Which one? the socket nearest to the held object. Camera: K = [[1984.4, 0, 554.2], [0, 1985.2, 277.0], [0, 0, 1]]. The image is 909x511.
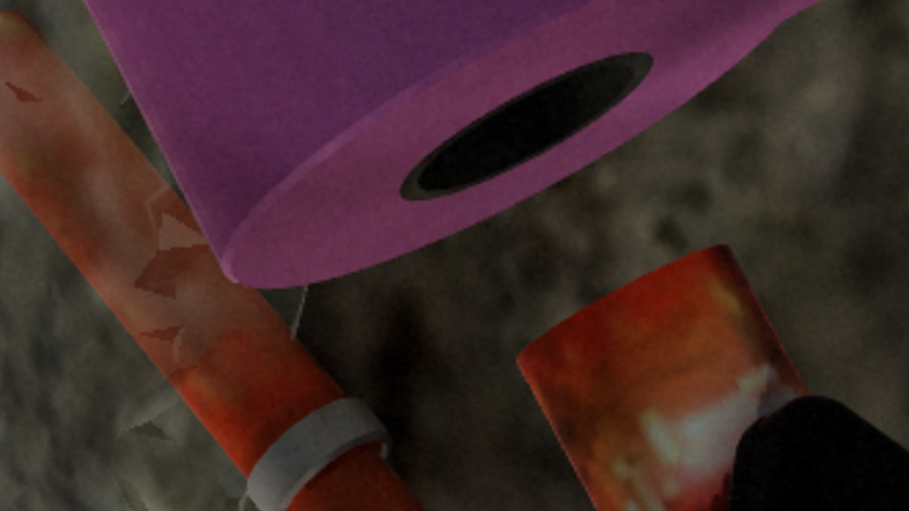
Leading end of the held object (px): (622, 304)
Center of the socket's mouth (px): (527, 128)
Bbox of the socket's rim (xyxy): [417, 63, 635, 191]
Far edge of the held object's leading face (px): (629, 316)
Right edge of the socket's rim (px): (635, 68)
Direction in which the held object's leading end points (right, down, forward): [-0.47, -0.87, 0.15]
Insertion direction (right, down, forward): [-0.47, -0.87, 0.15]
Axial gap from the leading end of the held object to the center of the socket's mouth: 16.4 mm
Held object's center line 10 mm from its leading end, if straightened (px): (684, 417)
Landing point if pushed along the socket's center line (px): (523, 122)
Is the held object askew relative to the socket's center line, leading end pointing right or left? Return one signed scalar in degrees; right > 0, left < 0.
0
